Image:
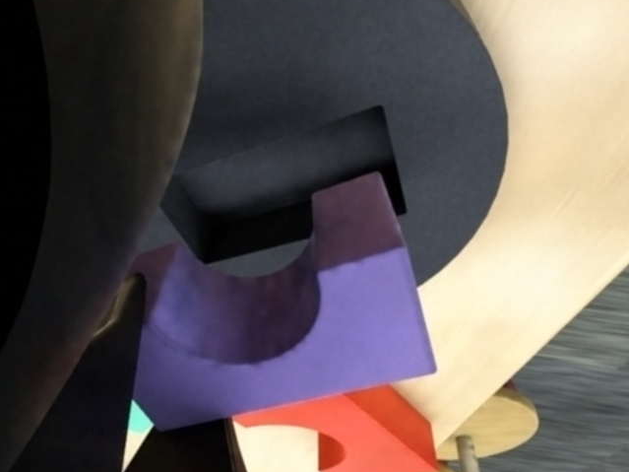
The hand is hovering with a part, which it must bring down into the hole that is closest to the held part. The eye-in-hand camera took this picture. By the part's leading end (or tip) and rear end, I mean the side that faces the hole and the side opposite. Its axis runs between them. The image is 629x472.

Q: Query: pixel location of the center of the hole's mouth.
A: (275, 199)
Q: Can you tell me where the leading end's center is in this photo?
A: (266, 269)
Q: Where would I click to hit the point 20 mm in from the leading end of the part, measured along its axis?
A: (262, 311)
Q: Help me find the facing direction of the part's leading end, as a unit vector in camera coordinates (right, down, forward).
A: [0.08, -0.62, 0.78]
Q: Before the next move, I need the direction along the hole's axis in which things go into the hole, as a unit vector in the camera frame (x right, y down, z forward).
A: [0.09, -0.78, 0.62]
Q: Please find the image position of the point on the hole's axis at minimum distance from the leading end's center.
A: (268, 269)
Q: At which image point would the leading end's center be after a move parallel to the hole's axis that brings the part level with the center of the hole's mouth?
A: (273, 199)
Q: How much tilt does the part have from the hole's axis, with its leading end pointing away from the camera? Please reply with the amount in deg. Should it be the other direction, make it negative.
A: 13.3
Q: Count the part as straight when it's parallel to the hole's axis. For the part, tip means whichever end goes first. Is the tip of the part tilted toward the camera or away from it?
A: away
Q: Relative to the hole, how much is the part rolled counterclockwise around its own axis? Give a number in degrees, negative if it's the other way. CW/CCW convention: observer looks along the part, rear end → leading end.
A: 0.1
